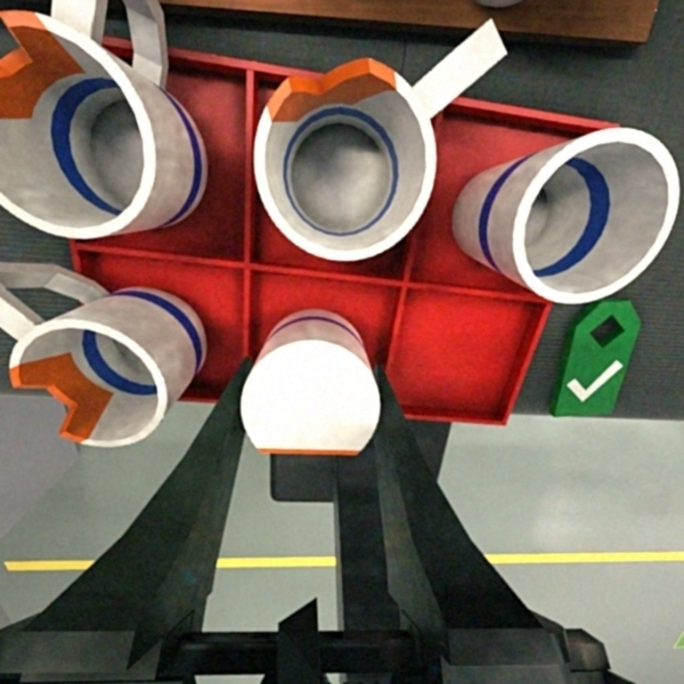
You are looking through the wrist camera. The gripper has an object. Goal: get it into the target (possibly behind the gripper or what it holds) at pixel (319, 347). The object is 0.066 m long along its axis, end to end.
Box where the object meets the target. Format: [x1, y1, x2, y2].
[170, 140, 530, 500]
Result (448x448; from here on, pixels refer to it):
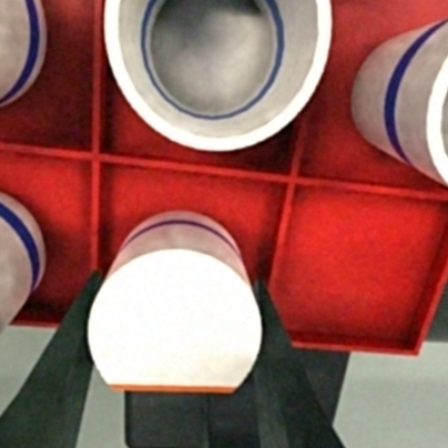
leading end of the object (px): [179, 274]

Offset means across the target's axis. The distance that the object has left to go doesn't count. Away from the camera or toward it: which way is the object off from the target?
away

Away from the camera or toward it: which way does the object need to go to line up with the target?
toward

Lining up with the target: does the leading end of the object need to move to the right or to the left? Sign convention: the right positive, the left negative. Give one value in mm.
+2.5

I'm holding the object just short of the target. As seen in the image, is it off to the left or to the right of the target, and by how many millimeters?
To the left, 2.5 mm
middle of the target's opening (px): [186, 258]

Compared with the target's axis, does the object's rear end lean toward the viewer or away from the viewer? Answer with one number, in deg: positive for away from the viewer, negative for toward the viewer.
-12
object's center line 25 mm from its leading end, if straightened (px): [178, 305]
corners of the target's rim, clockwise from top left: [98, 160], [289, 182], [258, 339], [95, 326]
